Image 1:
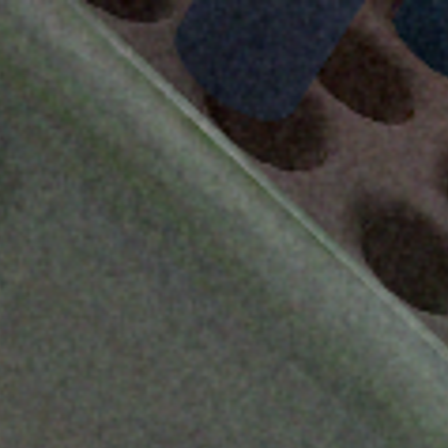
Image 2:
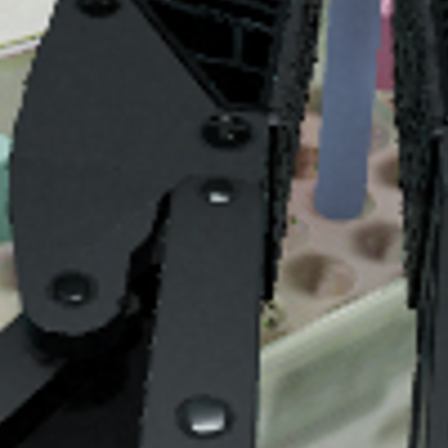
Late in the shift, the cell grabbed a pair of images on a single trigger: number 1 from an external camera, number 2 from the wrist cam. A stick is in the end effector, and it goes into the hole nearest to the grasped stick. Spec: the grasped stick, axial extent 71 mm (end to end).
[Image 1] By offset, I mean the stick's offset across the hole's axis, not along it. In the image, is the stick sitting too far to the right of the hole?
No
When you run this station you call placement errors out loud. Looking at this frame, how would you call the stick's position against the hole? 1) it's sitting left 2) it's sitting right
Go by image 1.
1
